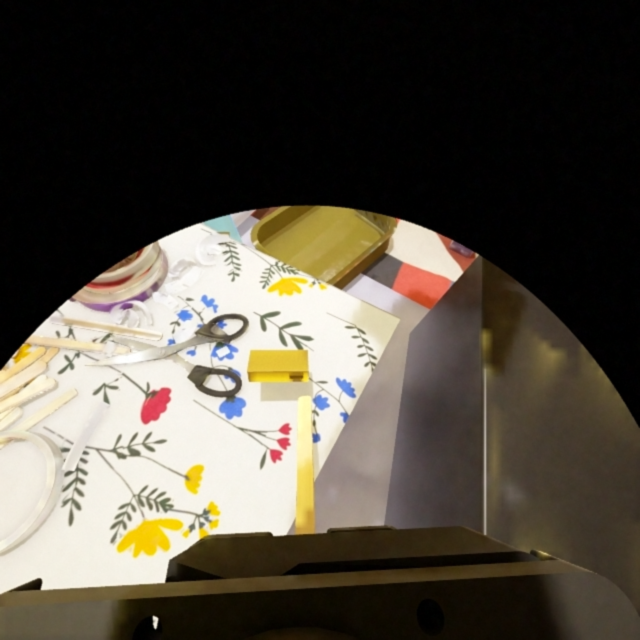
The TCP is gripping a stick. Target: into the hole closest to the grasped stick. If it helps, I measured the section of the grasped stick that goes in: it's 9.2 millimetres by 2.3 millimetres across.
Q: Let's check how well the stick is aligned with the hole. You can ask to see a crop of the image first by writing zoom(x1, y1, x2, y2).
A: zoom(240, 360, 340, 460)
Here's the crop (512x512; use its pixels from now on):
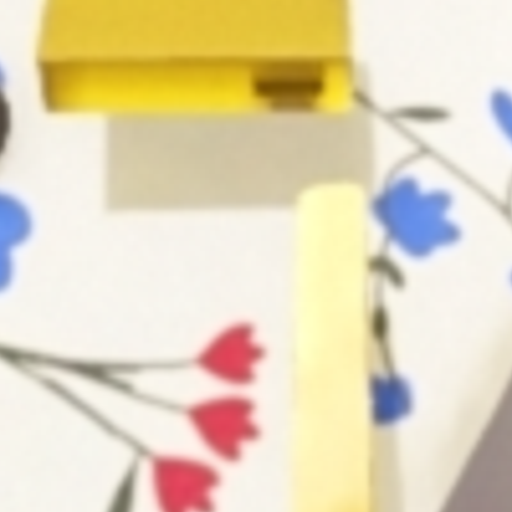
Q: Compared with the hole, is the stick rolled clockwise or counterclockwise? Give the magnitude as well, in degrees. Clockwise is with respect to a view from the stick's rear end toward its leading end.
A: Can't tell exactly from this view: probably between 12° clockwise and 20° counterclockwise. I'd look again from closer, or from another side.
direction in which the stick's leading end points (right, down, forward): [-0.05, -0.56, 0.83]
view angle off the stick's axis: 49°
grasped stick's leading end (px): (331, 190)
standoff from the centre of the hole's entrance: 17.8 mm
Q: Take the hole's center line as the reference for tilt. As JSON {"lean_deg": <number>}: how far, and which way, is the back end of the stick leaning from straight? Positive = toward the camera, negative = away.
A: {"lean_deg": 8}
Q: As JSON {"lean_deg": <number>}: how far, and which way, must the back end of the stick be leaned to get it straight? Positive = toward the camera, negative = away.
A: {"lean_deg": -8}
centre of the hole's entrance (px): (289, 87)
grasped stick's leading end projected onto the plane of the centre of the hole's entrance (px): (330, 85)
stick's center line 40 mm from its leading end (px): (333, 460)
